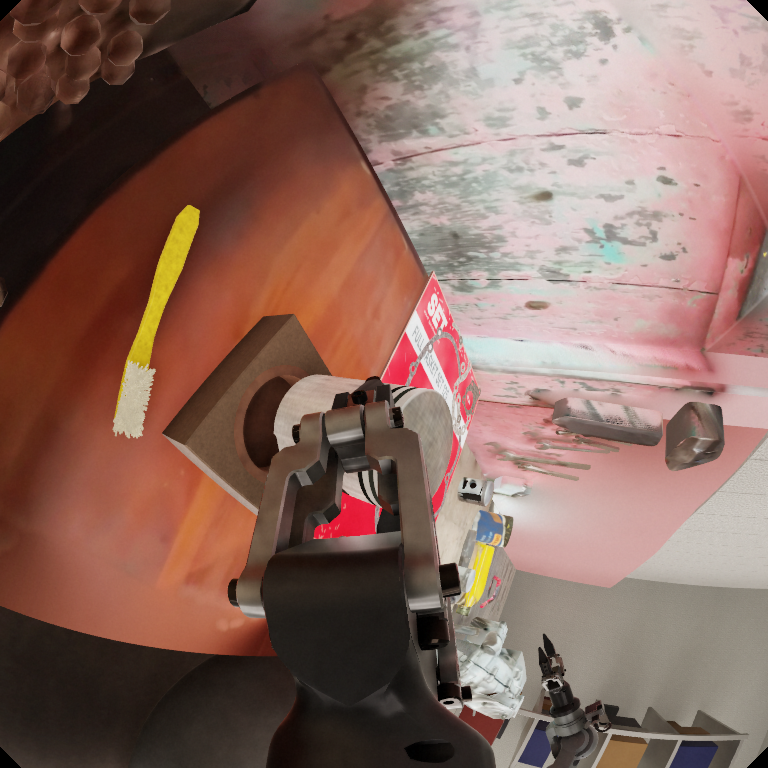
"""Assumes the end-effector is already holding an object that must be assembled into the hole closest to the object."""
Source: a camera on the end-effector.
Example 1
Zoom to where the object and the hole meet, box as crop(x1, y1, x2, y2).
crop(160, 250, 480, 570)
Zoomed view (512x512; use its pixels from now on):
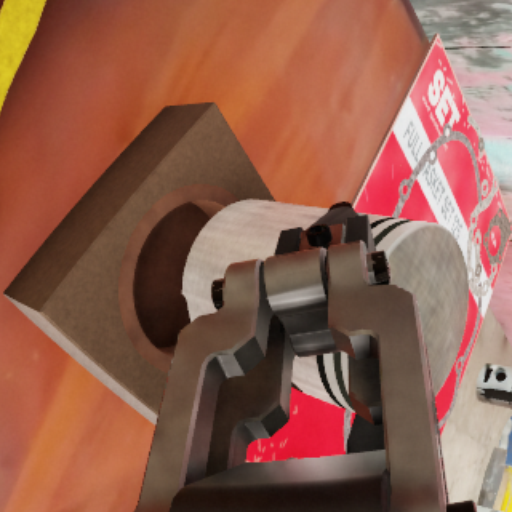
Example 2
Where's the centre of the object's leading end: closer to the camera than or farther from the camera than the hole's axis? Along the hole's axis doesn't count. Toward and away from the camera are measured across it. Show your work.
Leading end at [249, 280], hole at [199, 281]
Gap along the axis ≈ 15.6 mm
Pushed straight in, it lands at [218, 274]
Its miss has a component of 17.1 px farther from the camera
Scale that way ≈ 2.06 px/mm
Offset = 17.1 / 2.06 = 8.3 mm
Final answer: Farther
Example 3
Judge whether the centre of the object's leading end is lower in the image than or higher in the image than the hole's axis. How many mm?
4.0 mm higher
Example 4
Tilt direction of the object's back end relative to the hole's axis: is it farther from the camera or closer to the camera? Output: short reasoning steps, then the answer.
If it were straight, the object would be seen about 47° from end-on
It's seen about 43° from end-on
Its back end leans 47 - 43 = 4° closer to the camera, so its leading end points farther from the camera
Final answer: Closer
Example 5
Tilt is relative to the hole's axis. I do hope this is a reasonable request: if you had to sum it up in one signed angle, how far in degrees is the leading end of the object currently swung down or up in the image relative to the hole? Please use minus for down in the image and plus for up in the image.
+3°
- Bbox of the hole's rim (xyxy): [133, 200, 255, 359]
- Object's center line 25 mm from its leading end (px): [301, 295]
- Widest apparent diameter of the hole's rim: 161 px
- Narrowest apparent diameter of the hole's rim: 120 px
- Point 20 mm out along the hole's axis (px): [239, 290]
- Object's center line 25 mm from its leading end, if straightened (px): [305, 292]
